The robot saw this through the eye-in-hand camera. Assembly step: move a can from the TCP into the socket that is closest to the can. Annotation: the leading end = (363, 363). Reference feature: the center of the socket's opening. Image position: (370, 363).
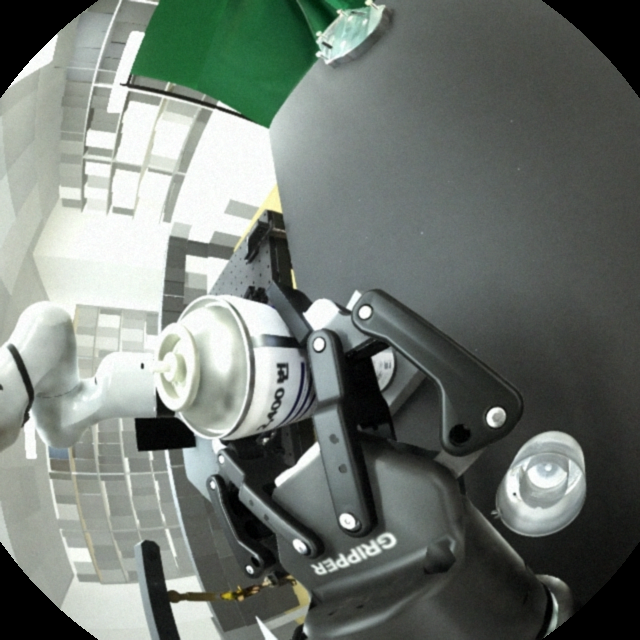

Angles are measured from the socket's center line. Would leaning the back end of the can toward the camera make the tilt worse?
Yes

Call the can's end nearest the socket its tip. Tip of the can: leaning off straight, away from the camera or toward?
Away
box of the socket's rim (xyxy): [347, 330, 397, 395]
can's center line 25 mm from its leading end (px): (352, 363)
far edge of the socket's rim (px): (347, 364)
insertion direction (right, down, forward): [0.78, 0.08, 0.62]
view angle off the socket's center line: 40.8 degrees
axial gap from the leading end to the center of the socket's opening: 10.4 mm
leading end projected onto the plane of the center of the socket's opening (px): (370, 362)
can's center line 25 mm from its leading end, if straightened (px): (343, 364)
